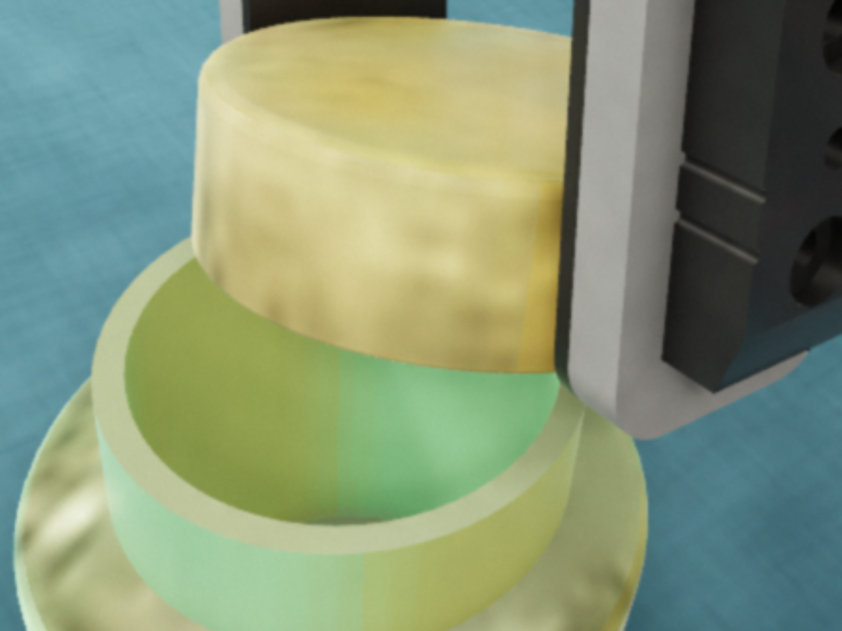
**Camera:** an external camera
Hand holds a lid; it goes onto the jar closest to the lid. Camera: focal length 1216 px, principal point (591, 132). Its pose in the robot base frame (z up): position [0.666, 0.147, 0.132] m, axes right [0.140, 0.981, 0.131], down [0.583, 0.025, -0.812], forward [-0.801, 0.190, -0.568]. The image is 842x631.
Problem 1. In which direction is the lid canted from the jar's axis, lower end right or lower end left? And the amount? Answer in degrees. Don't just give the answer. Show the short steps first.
Lower end at (468, 242)
10 mm back along its center line: (481, 136)
If it were straight, that would be at (477, 152)
The difference has a component of 4.6 px right
At about 11.73 px/mm, that's 4.6 / 11.73 = 0.4 mm
Its top leans asin(0.4 / 10) = 2° that way, so its lower end points left
=> 2° left
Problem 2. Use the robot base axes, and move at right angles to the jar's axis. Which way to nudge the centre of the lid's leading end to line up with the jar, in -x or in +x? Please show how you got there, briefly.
Move right ≈ -9.7 mm, along [0.06, 1.00, 0.00]
Move away from the camera ≈ -6.2 mm, along [-1.00, 0.06, 0.00]
x: -9.7 × 0.06 + -6.2 × -1.0 = 5.6 mm
=> +x
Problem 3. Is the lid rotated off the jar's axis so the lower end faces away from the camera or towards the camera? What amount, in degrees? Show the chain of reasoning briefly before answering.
Lower end at (468, 242)
10 mm back along its center line: (481, 136)
If it were straight, that would be at (477, 152)
The difference has a component of 20.5 px away from the camera
At about 6.87 px/mm, that's 20.5 / 6.87 = 3.0 mm
Its top leans asin(3.0 / 10) = 17° that way, so its lower end points towards the camera
=> 17° towards
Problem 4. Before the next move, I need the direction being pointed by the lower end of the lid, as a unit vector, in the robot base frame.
[0.30, -0.06, -0.95]
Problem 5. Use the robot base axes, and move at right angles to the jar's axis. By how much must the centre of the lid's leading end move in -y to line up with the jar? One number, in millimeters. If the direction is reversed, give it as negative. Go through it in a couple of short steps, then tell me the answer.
Move right ≈ -9.7 mm, along [0.06, 1.00, 0.00]
Move away from the camera ≈ -6.2 mm, along [-1.00, 0.06, 0.00]
y: -9.7 × 1.0 + -6.2 × 0.06 = -10.1 mm
=> 10.1
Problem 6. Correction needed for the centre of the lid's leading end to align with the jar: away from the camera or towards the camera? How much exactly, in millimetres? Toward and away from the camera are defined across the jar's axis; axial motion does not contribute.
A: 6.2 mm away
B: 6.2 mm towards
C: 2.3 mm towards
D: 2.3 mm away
B
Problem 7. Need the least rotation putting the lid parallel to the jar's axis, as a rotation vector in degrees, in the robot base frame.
[3, 17, 0]
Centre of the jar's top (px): (351, 346)
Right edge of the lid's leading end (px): (724, 264)
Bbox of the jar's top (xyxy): [93, 196, 589, 551]
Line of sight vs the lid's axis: 67°
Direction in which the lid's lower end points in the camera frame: [-0.14, 0.95, 0.29]
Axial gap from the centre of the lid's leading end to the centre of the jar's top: 7.2 mm
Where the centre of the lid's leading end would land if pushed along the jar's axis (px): (463, 302)
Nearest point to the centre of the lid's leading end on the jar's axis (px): (352, 285)
